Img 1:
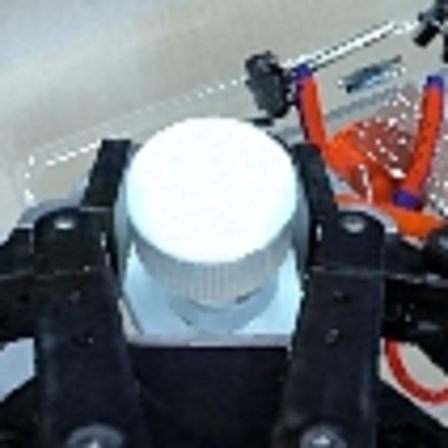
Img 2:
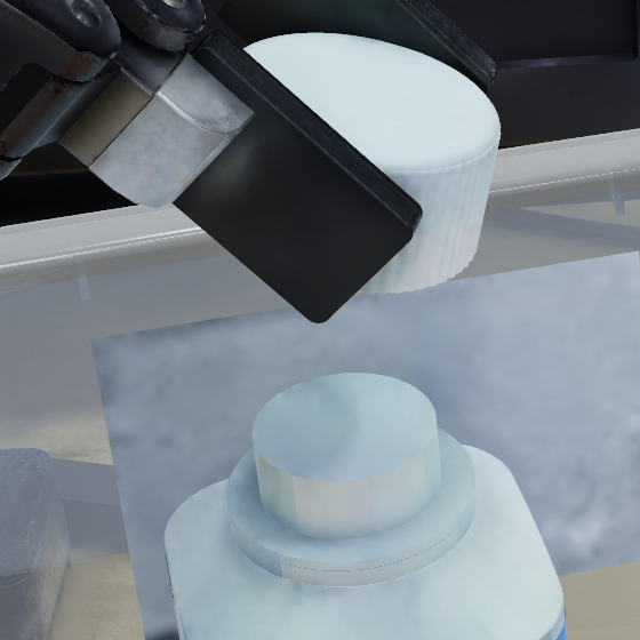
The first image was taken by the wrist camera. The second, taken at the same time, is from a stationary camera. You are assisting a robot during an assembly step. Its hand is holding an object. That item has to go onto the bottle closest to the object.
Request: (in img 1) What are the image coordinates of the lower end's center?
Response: (213, 227)

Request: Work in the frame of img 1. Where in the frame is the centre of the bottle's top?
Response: (222, 261)

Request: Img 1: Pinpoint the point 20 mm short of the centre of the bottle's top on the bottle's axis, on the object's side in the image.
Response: (227, 245)

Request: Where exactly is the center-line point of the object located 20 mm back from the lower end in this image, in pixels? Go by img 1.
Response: (210, 185)

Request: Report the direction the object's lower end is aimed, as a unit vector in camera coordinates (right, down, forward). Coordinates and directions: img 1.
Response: [-0.03, 0.52, 0.86]

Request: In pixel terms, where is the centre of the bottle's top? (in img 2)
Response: (344, 425)

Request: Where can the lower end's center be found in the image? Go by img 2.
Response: (339, 220)

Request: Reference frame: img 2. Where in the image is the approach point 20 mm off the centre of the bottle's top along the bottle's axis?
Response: (331, 315)

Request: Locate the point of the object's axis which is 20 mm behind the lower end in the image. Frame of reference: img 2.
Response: (362, 97)

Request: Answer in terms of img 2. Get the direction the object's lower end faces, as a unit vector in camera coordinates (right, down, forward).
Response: [-0.22, 0.81, 0.55]

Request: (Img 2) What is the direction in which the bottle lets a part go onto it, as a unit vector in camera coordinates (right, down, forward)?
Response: [0.03, 0.81, 0.59]

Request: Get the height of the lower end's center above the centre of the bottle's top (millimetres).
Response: 33.7 mm

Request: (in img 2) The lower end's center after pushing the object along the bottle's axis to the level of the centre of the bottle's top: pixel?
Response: (359, 408)

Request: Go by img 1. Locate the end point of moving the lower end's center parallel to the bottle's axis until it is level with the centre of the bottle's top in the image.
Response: (207, 257)

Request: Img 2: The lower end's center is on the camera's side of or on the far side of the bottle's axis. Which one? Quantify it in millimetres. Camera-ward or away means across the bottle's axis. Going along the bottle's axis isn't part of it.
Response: far side, 3.9 mm

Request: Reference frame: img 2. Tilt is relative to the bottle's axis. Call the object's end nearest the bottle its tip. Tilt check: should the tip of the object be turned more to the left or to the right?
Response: right

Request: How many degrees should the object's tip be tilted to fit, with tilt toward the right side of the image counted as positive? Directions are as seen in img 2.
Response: 15°

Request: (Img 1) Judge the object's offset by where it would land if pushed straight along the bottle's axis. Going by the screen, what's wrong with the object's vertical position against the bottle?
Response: It's high

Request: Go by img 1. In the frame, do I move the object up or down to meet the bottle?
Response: down
